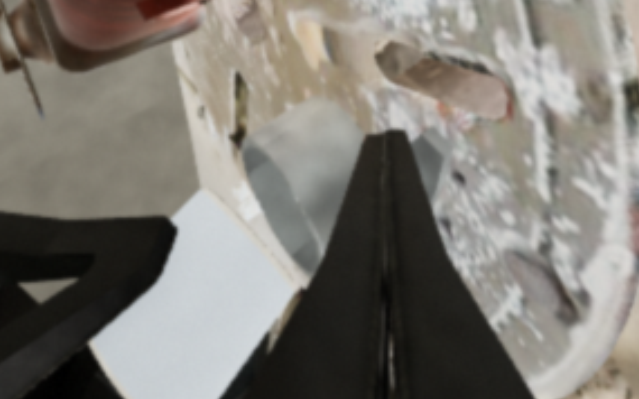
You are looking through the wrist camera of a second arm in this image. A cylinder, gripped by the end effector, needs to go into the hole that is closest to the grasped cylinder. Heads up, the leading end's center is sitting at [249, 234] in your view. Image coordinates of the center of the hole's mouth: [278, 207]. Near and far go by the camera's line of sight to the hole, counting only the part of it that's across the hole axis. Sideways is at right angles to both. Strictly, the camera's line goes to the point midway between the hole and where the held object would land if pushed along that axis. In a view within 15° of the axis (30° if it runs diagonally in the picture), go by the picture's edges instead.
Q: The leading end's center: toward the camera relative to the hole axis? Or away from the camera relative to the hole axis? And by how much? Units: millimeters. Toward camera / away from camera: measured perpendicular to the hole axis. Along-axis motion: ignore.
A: Unclear from this view: somewhere between 3 mm away and 13 mm away. I'd look again from closer, or from another side.

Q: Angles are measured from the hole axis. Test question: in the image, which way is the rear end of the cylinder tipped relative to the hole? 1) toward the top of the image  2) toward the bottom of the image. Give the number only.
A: 2

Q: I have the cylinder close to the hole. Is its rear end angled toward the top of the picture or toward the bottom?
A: Bottom
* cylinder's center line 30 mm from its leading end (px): [142, 362]
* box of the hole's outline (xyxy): [244, 145, 318, 272]
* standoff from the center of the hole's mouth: 8 mm
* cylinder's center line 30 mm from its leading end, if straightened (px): [123, 332]
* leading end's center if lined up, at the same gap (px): [250, 228]
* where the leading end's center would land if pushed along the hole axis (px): [276, 213]
